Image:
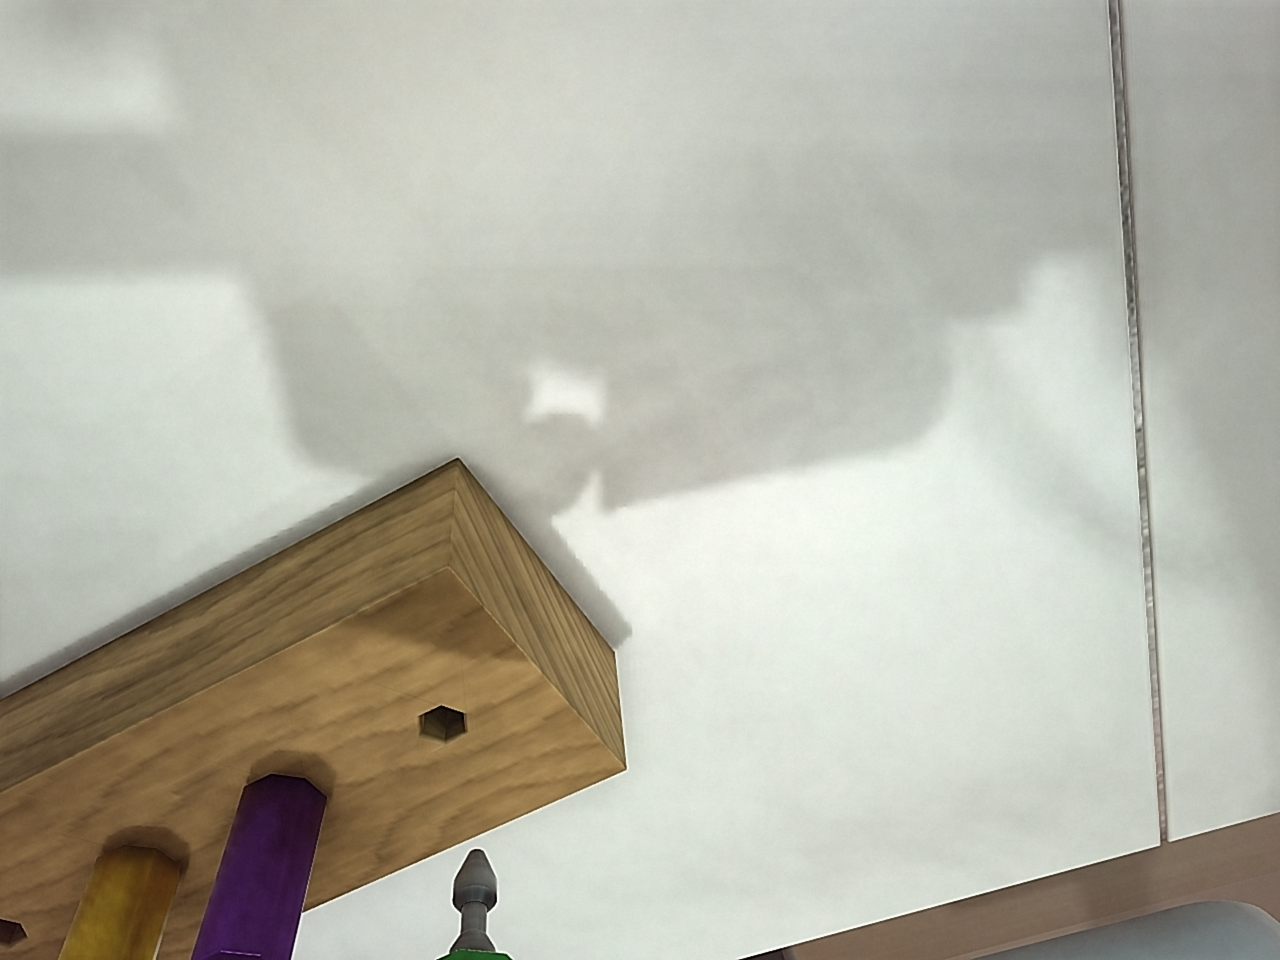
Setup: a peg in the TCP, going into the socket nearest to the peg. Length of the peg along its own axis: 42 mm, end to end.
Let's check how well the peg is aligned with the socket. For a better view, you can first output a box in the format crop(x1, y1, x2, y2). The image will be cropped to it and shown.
crop(230, 460, 730, 960)
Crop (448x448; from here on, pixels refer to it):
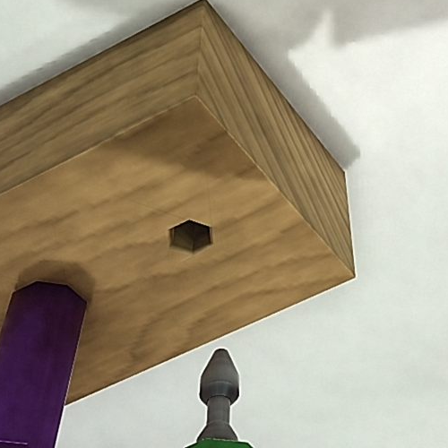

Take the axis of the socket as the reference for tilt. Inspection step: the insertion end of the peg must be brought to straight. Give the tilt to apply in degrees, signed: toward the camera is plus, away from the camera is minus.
5°

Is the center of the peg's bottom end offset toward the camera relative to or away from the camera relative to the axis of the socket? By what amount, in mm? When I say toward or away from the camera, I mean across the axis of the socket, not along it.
8.7 mm toward

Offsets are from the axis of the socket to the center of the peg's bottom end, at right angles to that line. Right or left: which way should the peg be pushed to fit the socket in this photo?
It should be pushed to the left.

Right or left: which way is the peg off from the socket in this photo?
It's off to the right.

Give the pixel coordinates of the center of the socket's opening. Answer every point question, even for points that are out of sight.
(190, 237)

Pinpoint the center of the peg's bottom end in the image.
(221, 351)

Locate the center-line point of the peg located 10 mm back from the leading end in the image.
(218, 422)

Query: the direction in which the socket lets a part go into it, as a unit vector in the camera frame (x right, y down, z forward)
[-0.09, -0.56, 0.82]

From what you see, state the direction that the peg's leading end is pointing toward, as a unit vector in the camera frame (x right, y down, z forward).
[-0.10, -0.50, 0.86]

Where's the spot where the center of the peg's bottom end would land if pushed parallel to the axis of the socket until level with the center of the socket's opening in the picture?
(227, 196)

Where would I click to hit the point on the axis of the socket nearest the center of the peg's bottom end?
(177, 394)

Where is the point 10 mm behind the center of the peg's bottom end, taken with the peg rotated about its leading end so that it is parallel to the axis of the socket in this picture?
(218, 427)

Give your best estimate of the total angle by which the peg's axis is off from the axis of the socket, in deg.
5
